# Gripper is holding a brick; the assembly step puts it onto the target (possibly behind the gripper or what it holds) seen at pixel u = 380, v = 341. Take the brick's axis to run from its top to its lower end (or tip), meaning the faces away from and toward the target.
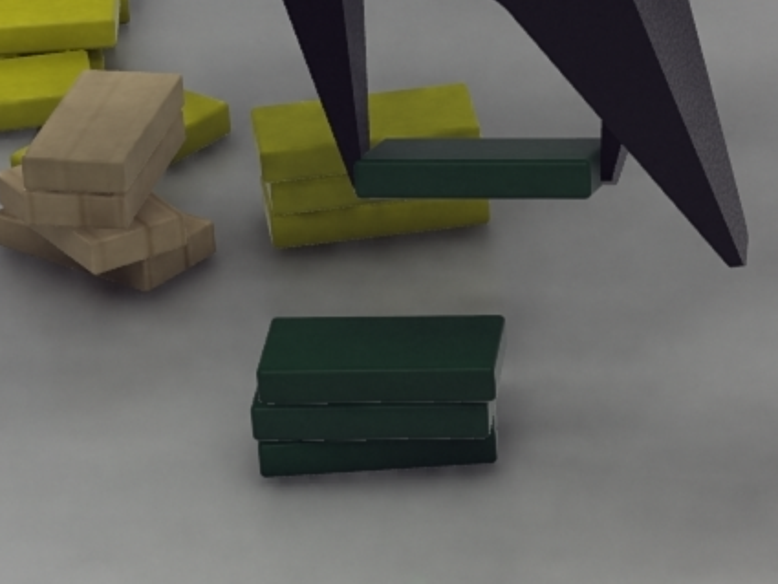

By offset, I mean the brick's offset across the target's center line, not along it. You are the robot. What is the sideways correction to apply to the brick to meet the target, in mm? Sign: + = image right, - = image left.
-20.4 mm
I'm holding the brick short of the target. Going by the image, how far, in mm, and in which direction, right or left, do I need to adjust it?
20.4 mm, left
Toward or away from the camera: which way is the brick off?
Away from the camera
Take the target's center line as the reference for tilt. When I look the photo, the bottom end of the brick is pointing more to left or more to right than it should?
left
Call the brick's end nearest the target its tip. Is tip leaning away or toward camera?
toward
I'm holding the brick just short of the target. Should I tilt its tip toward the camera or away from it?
Away from the camera.
